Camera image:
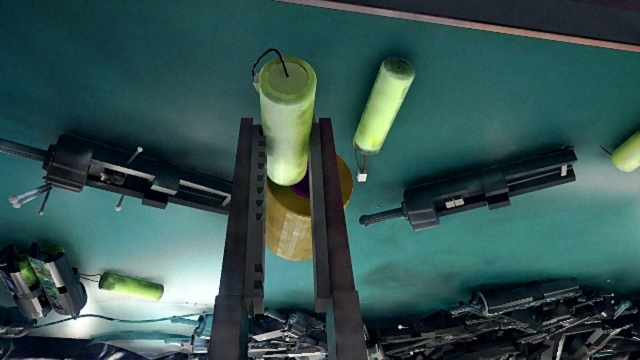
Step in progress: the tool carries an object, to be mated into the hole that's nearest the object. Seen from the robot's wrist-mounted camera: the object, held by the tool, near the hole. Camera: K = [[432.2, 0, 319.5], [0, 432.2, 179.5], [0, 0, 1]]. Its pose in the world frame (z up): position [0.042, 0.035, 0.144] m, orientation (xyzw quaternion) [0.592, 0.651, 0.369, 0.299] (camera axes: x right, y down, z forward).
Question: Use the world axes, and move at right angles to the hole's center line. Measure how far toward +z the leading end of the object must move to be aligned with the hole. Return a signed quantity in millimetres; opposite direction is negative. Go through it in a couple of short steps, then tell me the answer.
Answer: Move to the right ≈ 9.4 mm, along [0.06, 0.97, 0.23]
Move away from the viewer ≈ 1.8 mm, along [0.02, 0.23, -0.97]
z: 9.4 × 0.23 + 1.8 × -0.97 = 0.4 mm
Answer: 0.4
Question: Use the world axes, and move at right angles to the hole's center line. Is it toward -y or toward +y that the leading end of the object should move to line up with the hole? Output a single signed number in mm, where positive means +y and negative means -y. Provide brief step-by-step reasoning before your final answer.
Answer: Move to the right ≈ 9.4 mm, along [0.06, 0.97, 0.23]
Move away from the viewer ≈ 1.8 mm, along [0.02, 0.23, -0.97]
y: 9.4 × 0.97 + 1.8 × 0.23 = 9.5 mm
Answer: 9.5
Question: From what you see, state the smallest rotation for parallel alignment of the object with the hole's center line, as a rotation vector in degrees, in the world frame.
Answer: [-1, -9, -7]
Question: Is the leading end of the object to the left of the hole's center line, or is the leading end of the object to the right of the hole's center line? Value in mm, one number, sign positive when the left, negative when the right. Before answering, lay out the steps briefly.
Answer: Leading end at (286, 168), hole at (310, 177)
Gap along the axis ≈ 4.4 mm
Pushed straight in, it lands at (284, 175)
Its miss has a component of 25.6 px to the left
Scale that way ≈ 2.73 px/mm
Offset = 25.6 / 2.73 = 9.4 mm
Answer: 9.4
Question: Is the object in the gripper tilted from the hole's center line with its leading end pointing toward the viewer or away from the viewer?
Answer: away
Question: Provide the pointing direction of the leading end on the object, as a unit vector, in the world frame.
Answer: [0.99, 0.05, -0.15]
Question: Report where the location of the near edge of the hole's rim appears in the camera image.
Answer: (306, 194)
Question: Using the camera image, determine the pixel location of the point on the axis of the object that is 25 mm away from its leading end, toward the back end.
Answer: (286, 132)
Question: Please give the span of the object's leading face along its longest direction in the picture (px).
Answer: 41 px
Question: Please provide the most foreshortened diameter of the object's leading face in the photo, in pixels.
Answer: 36 px
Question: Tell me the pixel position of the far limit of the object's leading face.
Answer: (290, 151)
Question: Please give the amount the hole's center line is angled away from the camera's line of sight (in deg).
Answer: 35 degrees
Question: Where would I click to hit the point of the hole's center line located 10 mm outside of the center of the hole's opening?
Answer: (315, 162)
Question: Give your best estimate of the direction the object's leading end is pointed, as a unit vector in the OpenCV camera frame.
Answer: [-0.08, 0.42, 0.91]
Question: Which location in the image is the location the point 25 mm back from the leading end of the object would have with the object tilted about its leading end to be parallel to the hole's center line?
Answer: (296, 122)
